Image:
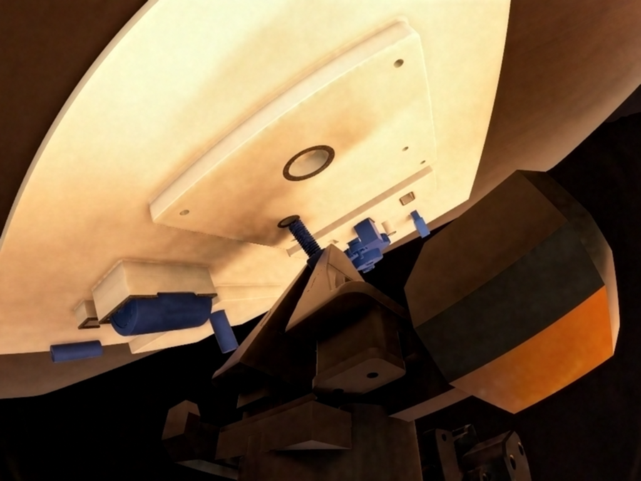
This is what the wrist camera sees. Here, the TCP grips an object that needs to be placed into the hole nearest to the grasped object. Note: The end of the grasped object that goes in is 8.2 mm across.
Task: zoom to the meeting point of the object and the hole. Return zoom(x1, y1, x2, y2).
zoom(260, 190, 360, 290)
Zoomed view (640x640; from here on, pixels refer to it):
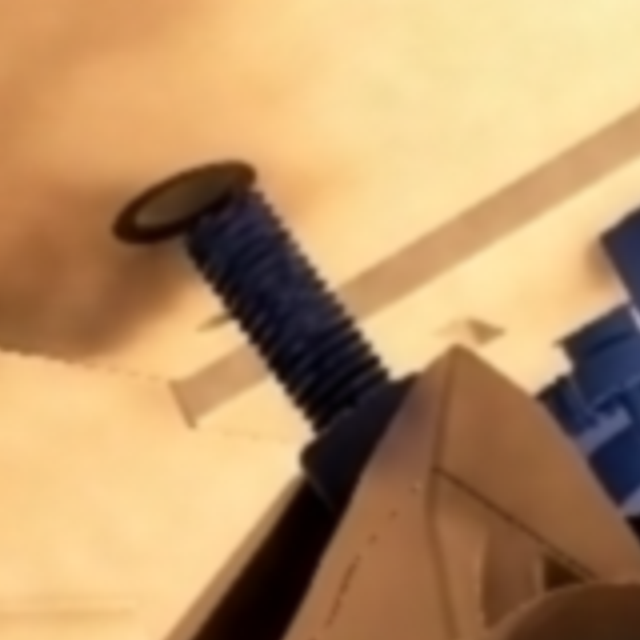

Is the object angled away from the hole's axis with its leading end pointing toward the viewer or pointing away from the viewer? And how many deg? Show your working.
If it were straight, the object would be seen about 69° from end-on
It's seen about 75° from end-on
Its rear end leans 75 - 69 = 6° away from the viewer, so its leading end points toward the viewer
Answer: toward, 6°

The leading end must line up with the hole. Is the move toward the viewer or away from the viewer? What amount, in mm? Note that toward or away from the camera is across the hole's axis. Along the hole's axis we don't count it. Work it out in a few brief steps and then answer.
Leading end at (221, 218), hole at (185, 203)
Gap along the axis ≈ 1.8 mm
Pushed straight in, it lands at (212, 199)
Its miss has a component of 7.8 px away from the viewer
Scale that way ≈ 4.5 px/mm
Offset = 7.8 / 4.5 = 1.7 mm
Answer: toward, 1.7 mm

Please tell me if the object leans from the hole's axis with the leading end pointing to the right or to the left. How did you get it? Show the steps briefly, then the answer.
Leading end at (221, 218)
20 mm back along its center line: (359, 416)
If it were straight, that would be at (320, 433)
The difference has a component of 43.1 px to the right
At about 12.55 px/mm, that's 43.1 / 12.55 = 3.4 mm
Its rear end leans asin(3.4 / 20) = 10° that way, so its leading end points to the left
Answer: left

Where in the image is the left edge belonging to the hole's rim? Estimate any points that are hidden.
(135, 226)

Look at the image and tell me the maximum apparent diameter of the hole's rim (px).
108 px

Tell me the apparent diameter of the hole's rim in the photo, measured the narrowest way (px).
40 px

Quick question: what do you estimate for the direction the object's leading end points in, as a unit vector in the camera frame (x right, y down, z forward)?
[-0.57, -0.80, 0.16]
